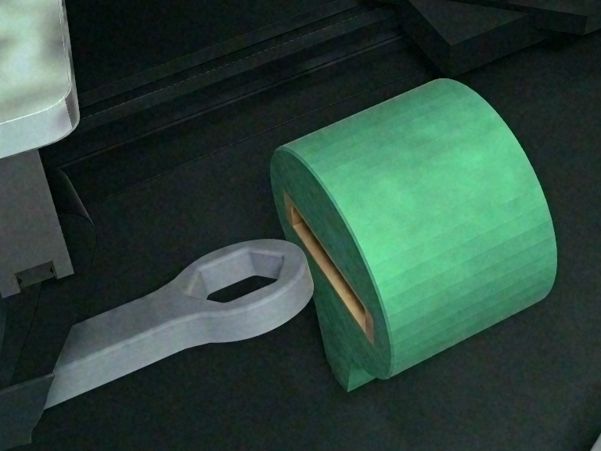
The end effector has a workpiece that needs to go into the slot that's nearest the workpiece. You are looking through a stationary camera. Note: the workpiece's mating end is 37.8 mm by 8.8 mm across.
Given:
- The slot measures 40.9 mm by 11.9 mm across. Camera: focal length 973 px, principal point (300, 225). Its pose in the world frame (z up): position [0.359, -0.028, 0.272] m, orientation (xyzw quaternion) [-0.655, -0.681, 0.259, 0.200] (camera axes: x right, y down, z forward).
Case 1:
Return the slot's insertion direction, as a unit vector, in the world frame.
[-0.52, 0.85, 0.00]
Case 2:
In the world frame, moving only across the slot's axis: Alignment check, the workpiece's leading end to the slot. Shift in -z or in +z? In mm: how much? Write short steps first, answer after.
Move down in the image ≈ 3.7 mm, along [0.71, 0.43, -0.55]
Move away from the camera ≈ -3.0 mm, along [-0.47, -0.29, -0.83]
z: 3.7 × -0.55 + -3.0 × -0.83 = 0.5 mm
So: +z, 0.5 mm
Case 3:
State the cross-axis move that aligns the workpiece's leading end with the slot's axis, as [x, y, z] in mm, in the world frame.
[4.0, 2.5, 0.4]
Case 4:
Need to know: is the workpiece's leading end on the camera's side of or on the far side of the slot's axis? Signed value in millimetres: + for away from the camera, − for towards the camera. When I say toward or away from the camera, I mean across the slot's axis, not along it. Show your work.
Leading end at (304, 260), slot at (326, 265)
Gap along the axis ≈ 4.3 mm
Pushed straight in, it lands at (318, 253)
Its miss has a component of 2.7 px away from the camera
Scale that way ≈ 0.92 px/mm
Offset = 2.7 / 0.92 = 2.9 mm
So: +2.9
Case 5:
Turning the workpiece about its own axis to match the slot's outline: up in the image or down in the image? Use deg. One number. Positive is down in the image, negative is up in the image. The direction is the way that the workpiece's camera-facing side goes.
+28
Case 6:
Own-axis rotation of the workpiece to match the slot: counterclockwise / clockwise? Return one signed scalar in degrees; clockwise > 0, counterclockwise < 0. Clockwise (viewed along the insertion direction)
+28
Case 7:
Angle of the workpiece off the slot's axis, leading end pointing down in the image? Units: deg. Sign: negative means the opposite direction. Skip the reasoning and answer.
+2
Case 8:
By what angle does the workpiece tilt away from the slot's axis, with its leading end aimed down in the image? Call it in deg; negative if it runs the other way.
+2
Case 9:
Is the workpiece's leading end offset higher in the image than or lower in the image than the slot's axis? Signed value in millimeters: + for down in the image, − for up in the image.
-3.7
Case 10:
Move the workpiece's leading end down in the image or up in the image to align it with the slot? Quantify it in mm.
Down, 3.7 mm
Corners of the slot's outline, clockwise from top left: (289, 199), (365, 308), (365, 333), (293, 226)
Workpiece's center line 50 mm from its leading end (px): (129, 335)
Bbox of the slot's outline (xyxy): [289, 199, 365, 333]
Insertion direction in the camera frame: [0.88, -0.40, 0.24]
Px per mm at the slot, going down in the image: 3.8
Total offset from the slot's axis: 4.8 mm
